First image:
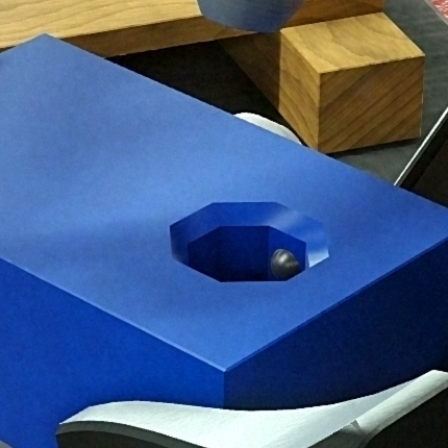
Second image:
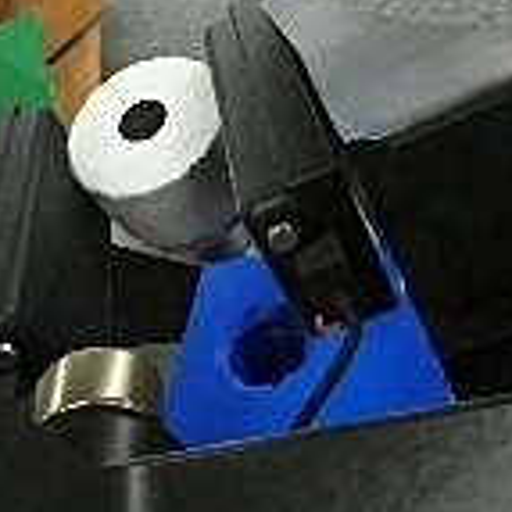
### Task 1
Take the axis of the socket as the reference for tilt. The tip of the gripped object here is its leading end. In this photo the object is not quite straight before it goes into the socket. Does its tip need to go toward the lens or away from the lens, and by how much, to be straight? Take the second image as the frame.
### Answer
Toward the lens, 16°
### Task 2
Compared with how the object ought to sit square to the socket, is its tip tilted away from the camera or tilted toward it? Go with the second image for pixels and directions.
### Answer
Away from the camera
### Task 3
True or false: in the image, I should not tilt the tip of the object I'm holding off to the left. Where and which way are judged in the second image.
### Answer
False
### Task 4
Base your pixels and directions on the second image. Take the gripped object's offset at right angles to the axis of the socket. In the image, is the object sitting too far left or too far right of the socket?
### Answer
Right
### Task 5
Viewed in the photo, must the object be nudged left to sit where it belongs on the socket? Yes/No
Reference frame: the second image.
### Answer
Yes
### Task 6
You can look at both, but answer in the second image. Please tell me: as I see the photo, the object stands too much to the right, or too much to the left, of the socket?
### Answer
Too much to the right
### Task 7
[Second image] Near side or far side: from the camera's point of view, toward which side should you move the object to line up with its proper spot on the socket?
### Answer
Far side
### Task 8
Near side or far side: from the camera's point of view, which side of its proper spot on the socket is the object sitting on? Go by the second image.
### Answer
Near side
